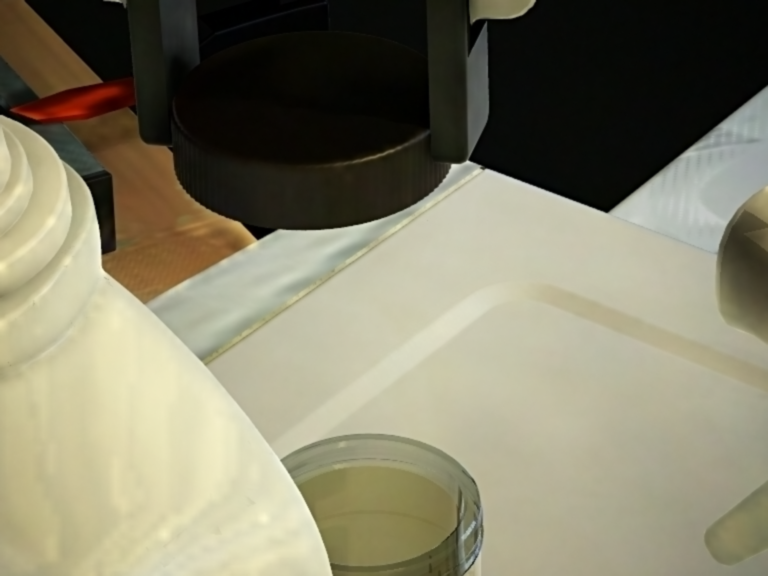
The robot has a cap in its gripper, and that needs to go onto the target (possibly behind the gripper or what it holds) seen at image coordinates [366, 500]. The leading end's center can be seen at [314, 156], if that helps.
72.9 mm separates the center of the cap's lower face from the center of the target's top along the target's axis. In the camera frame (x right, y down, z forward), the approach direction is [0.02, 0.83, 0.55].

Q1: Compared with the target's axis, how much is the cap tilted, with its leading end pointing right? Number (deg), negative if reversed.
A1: 1

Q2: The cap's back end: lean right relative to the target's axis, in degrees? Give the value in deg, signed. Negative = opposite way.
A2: -1

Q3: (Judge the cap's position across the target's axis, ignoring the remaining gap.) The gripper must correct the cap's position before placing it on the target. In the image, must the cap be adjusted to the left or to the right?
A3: To the right

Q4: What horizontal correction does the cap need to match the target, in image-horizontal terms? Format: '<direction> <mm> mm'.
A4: right 7.6 mm

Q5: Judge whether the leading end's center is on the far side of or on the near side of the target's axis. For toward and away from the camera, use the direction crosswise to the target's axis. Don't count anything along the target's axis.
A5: Far side

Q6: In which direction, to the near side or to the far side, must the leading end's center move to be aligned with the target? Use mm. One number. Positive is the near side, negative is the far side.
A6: 9.0

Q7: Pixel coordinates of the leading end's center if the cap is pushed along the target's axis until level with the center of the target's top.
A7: [326, 473]
